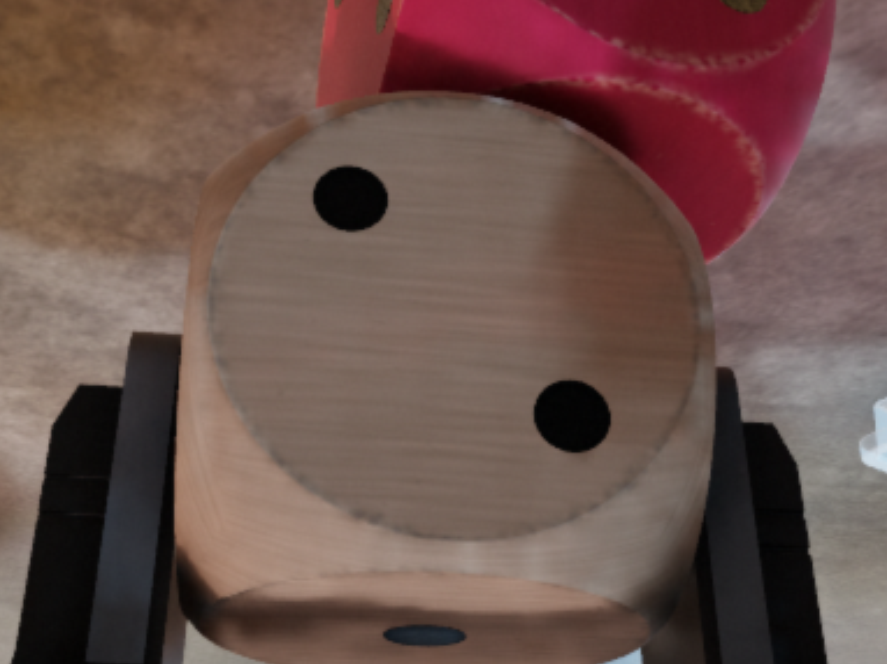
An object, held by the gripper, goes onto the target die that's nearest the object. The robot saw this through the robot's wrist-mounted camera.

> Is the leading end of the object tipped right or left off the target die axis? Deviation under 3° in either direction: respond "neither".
neither
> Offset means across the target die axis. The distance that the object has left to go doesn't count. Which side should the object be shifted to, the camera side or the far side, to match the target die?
The far side, 1.4 mm.
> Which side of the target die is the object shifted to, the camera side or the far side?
The camera side, 1.4 mm.
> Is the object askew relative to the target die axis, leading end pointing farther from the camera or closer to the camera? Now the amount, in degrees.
Closer, 2°
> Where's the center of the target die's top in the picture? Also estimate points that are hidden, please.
(560, 208)
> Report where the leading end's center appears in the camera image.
(434, 211)
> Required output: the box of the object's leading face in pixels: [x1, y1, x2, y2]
[221, 81, 646, 309]
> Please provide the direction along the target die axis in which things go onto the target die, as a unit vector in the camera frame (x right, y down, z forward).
[0.01, -0.92, 0.39]
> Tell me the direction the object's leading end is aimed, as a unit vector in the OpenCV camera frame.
[0.01, -0.93, 0.37]
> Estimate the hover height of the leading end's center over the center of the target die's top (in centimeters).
0.12 cm
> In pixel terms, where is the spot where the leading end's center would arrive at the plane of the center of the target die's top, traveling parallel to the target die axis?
(434, 202)
